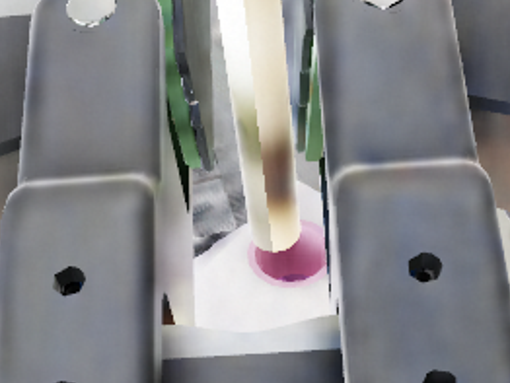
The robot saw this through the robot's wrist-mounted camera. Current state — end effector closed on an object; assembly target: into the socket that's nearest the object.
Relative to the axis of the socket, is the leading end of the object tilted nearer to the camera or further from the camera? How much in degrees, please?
4° further
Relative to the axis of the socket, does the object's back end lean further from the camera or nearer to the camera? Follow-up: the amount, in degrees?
4° nearer
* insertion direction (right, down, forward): [0.12, 0.63, 0.77]
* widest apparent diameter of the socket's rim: 74 px
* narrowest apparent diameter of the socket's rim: 57 px
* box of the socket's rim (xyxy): [255, 224, 328, 281]
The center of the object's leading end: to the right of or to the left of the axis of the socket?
left
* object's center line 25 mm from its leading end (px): (265, 137)
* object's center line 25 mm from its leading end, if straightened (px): (264, 130)
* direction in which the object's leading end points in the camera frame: [0.11, 0.58, 0.80]
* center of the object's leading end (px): (275, 231)
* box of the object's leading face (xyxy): [250, 211, 300, 252]
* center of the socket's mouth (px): (291, 252)
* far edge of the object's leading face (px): (273, 211)
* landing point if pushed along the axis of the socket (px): (277, 253)
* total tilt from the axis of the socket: 4°
